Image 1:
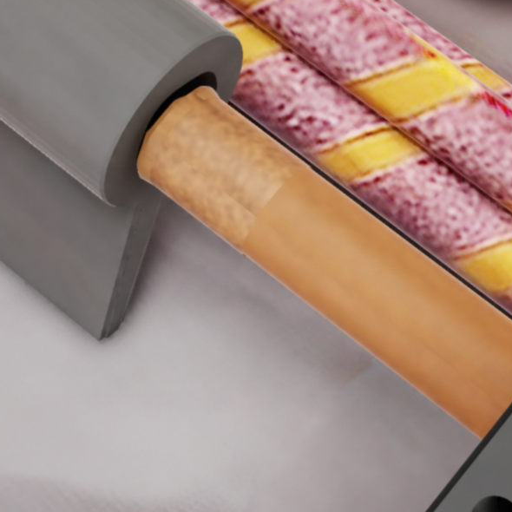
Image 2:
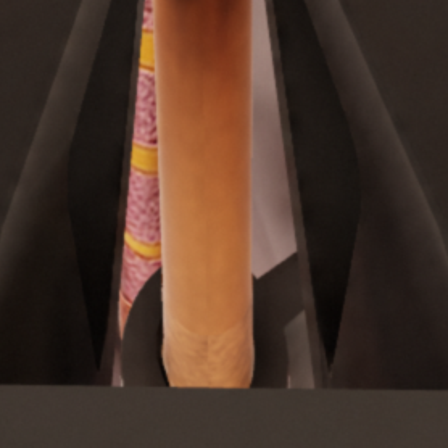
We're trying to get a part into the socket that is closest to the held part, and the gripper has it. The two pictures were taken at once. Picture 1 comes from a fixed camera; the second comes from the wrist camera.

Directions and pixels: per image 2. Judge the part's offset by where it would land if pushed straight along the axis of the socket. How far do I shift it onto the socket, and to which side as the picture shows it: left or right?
0.8 mm to the left

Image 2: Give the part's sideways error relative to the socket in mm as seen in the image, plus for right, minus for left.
+0.8 mm

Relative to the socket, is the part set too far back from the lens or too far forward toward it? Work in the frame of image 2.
Too far forward toward the lens, 2.1 mm.
